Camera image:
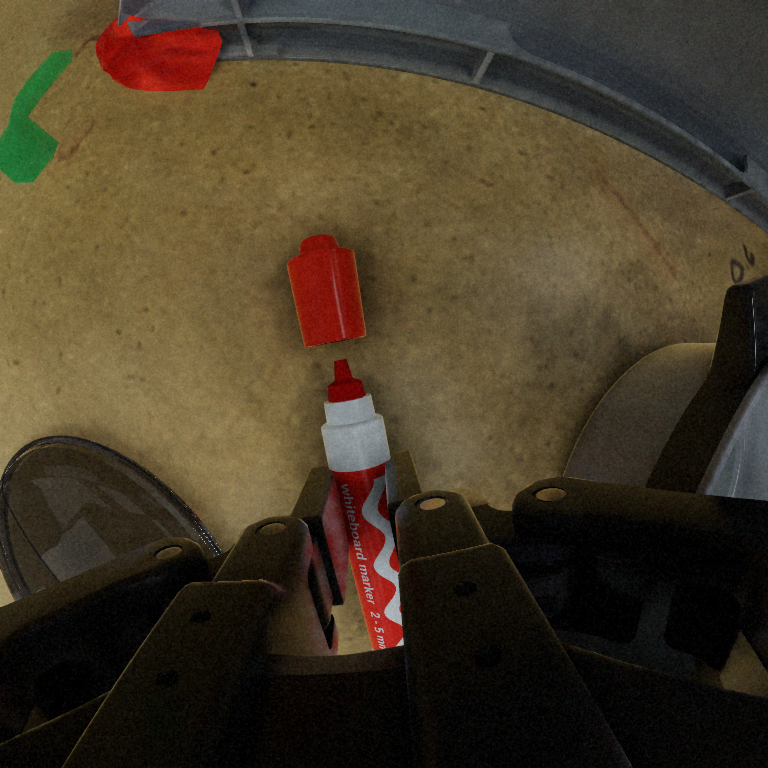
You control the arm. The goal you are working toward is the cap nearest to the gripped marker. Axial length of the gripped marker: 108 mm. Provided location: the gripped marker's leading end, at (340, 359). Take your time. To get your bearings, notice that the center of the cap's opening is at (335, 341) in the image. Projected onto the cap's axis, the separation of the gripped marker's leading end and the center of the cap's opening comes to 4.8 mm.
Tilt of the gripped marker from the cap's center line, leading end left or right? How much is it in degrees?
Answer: 1 deg right
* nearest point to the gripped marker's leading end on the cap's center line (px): (339, 359)
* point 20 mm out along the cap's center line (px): (350, 416)
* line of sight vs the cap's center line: 89 deg
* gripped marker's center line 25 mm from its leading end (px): (358, 454)
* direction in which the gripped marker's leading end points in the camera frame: [-0.17, -0.98, -0.09]
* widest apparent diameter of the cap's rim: 51 px
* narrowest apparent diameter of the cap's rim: 1 px
